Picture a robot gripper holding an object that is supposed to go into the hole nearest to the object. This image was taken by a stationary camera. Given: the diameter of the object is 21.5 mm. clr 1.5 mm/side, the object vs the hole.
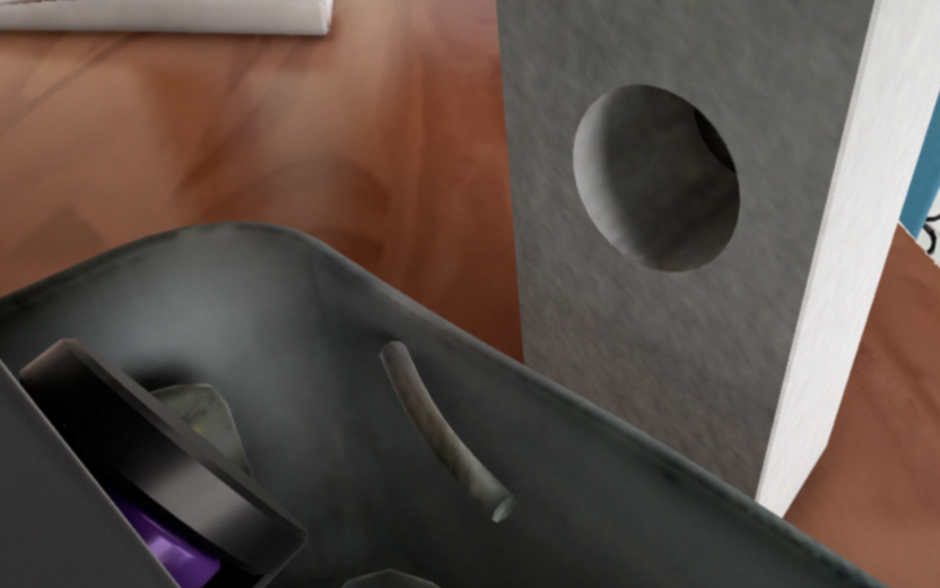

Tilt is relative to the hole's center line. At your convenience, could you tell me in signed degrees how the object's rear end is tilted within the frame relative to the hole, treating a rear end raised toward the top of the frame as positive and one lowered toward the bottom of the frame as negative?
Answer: -11°
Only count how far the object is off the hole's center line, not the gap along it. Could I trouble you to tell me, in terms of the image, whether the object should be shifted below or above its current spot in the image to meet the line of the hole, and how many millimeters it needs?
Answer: Below, 3 mm
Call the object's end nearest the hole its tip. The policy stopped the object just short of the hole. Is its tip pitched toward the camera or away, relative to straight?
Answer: Its tip is pitched toward the camera.
